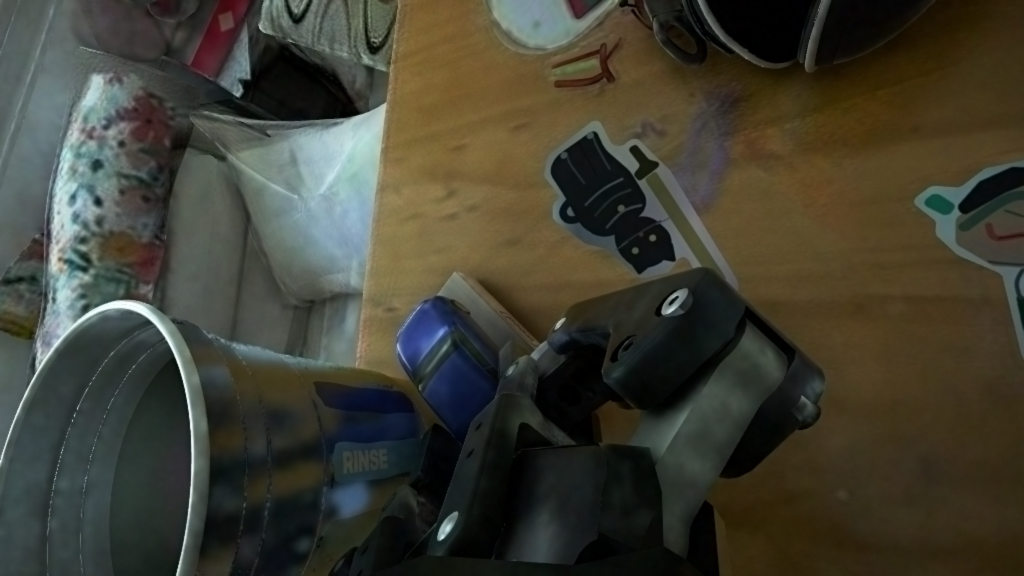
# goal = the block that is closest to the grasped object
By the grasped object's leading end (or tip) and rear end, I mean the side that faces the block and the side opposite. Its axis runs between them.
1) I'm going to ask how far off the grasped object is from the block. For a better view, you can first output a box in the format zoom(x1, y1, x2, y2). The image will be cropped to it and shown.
zoom(290, 126, 740, 576)
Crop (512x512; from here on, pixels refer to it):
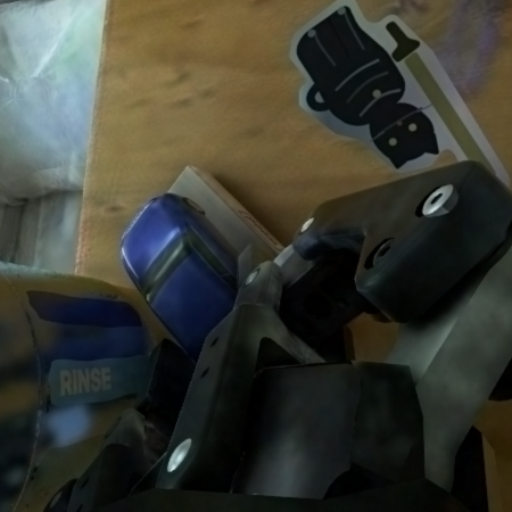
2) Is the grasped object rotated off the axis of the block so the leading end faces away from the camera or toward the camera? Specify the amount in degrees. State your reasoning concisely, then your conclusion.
If it were straight, the grasped object would be seen about 33° from end-on
It's seen about 33° from end-on
Its rear end leans 33 - 33 = 0°
So: 0 degrees
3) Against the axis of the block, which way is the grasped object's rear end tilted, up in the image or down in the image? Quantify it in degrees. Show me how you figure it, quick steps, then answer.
Leading end at [210, 283]
20 mm back along its center line: [174, 279]
If it were straight, that would be at [174, 278]
The difference has a component of 1.1 px down in the image
At about 3.37 px/mm, that's 1.1 / 3.37 = 0.3 mm
Its rear end leans asin(0.3 / 20) = 1° that way, so its leading end points up in the image
So: Down, 1 degree
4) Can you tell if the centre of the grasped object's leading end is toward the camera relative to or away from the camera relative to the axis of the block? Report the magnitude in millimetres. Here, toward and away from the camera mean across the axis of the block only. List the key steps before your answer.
Leading end at [210, 283], block at [230, 255]
Gap along the axis ≈ 7.1 mm
Pushed straight on, it lands at [221, 284]
Its miss has a component of 3.6 px away from the camera
Scale that way ≈ 2.48 px/mm
Offset = 3.6 / 2.48 = 1.5 mm
So: Away, 1.5 mm
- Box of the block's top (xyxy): [149, 162, 329, 364]
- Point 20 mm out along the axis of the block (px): [196, 248]
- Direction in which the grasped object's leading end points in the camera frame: [0.48, 0.19, 0.86]
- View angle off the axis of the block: 32 degrees
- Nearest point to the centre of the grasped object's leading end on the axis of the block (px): [218, 253]
